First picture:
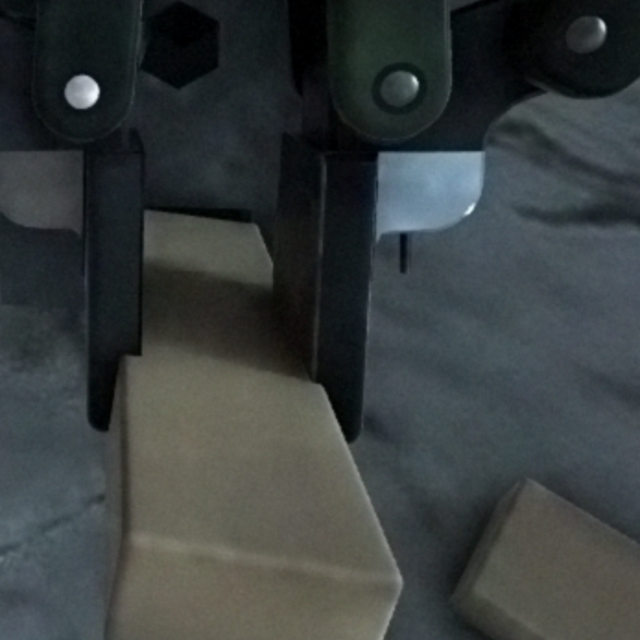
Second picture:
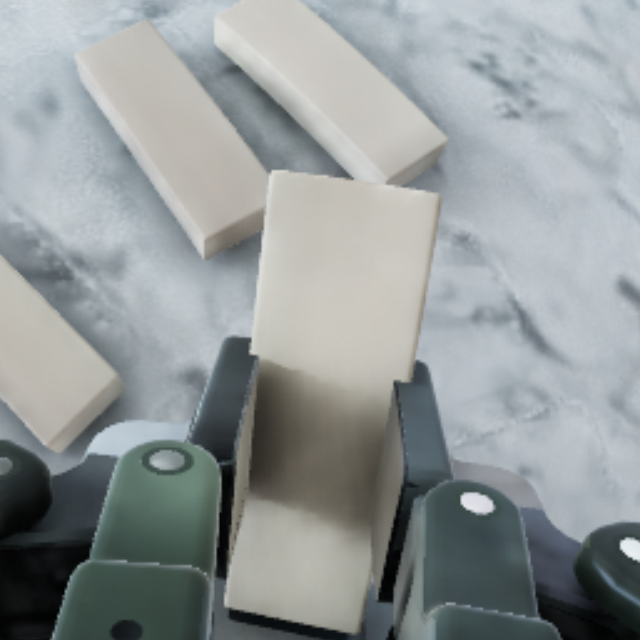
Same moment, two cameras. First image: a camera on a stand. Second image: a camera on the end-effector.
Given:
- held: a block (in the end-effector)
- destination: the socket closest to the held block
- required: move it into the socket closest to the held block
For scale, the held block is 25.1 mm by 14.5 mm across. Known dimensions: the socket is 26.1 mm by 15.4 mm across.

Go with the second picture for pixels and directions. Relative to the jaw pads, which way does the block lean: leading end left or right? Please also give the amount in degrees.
Left, 0.3°

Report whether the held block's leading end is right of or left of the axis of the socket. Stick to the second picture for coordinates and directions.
Left

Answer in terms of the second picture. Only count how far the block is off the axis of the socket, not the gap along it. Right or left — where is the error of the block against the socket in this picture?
Left

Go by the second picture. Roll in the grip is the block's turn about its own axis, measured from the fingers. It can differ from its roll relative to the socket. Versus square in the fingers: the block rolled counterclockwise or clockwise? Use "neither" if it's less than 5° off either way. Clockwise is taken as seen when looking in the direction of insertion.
Clockwise

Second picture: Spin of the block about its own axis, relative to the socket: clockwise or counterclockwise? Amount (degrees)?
Clockwise, 9.2°

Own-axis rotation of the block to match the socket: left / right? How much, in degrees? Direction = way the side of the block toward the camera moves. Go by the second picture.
Right, 9.2°

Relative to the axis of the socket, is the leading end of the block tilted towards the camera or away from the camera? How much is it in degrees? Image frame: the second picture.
Towards, 0.2°

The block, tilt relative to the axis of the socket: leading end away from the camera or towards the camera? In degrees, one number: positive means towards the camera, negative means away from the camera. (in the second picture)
0.2

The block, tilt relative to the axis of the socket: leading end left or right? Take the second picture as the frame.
Right

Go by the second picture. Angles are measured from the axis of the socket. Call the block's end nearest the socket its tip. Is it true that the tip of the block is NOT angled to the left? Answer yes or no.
yes
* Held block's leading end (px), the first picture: (180, 249)
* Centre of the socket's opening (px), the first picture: (177, 245)
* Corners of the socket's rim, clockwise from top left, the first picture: (106, 205), (251, 209), (248, 286), (108, 278)
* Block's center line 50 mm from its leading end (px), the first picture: (214, 433)
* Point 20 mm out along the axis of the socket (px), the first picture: (173, 298)
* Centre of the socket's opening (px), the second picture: (298, 609)
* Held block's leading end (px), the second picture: (297, 601)
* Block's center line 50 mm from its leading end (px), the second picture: (337, 338)
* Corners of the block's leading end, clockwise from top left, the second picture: (241, 569), (366, 594), (359, 637), (223, 608)
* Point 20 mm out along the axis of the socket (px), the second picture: (326, 519)
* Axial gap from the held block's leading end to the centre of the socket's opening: 1.7 mm
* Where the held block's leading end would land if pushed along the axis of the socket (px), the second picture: (295, 609)
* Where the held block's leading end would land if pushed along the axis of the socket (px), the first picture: (181, 245)
